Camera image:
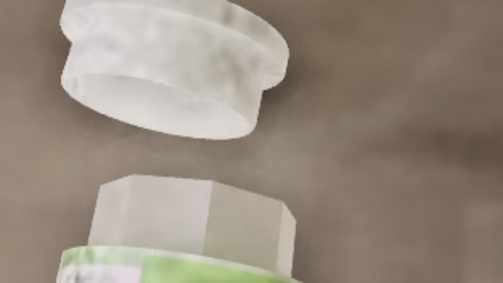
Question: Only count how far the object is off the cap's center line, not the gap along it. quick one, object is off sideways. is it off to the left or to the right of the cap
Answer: to the right
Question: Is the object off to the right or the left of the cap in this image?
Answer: The right
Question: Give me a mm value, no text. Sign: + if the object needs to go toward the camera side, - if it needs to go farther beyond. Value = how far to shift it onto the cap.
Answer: -13.6
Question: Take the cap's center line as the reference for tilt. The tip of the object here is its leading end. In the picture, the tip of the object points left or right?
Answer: left
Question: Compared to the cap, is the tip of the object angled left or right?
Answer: Left.
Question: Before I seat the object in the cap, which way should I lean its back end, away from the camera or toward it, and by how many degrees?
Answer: Away from the camera, by 4 degrees.
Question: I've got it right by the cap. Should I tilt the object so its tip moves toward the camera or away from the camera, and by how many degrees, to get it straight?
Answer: Tip toward the camera, 4°
